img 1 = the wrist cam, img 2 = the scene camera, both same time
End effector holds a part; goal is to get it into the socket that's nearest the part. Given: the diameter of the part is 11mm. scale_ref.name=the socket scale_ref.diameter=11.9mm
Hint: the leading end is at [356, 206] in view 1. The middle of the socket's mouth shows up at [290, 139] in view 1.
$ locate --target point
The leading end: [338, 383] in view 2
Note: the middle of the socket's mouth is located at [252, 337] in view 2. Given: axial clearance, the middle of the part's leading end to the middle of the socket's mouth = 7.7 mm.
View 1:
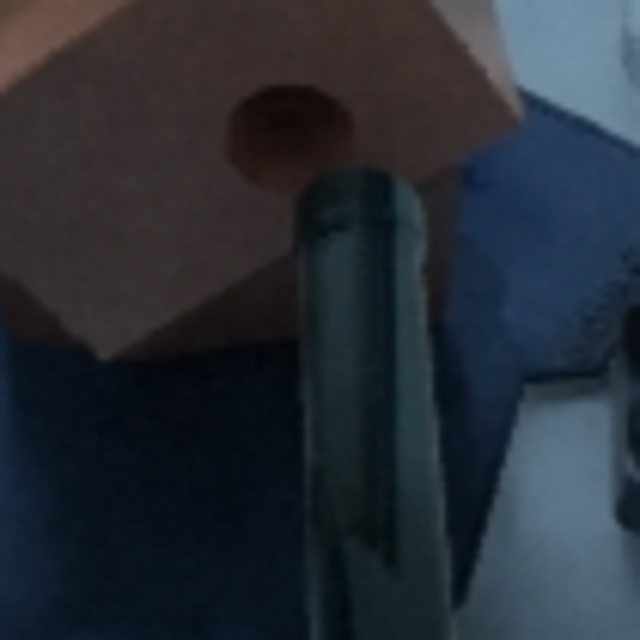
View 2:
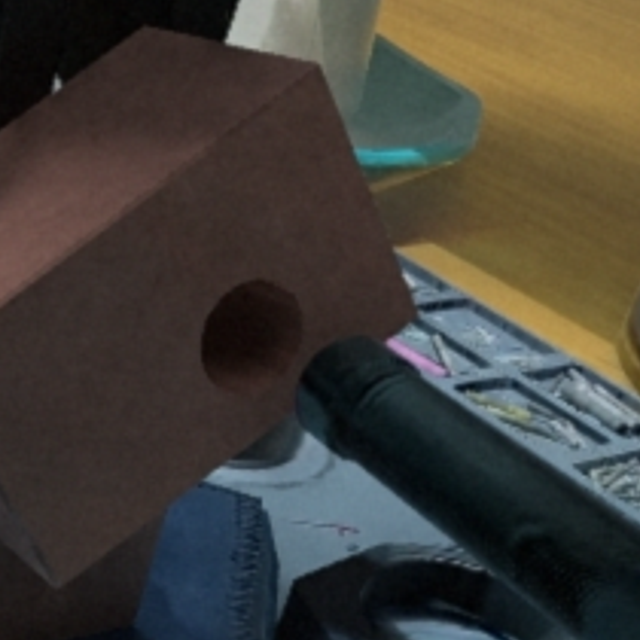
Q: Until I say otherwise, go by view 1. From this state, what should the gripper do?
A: Swing the part's back end 8° to the near side, pivoting on its leading end. Move the part 5.2 mm left and 3.0 mm to the near side. Then slide it straight in.
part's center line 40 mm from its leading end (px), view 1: [378, 554]
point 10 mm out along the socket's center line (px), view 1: [293, 195]
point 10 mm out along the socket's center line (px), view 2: [310, 366]
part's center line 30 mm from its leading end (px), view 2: [543, 536]
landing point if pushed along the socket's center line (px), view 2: [293, 361]
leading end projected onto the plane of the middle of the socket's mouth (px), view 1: [352, 163]
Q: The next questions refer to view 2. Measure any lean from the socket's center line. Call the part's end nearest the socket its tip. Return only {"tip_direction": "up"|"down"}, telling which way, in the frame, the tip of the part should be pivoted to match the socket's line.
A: {"tip_direction": "down"}
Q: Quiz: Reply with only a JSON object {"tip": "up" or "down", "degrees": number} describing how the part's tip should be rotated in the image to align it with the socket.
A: {"tip": "down", "degrees": 7}
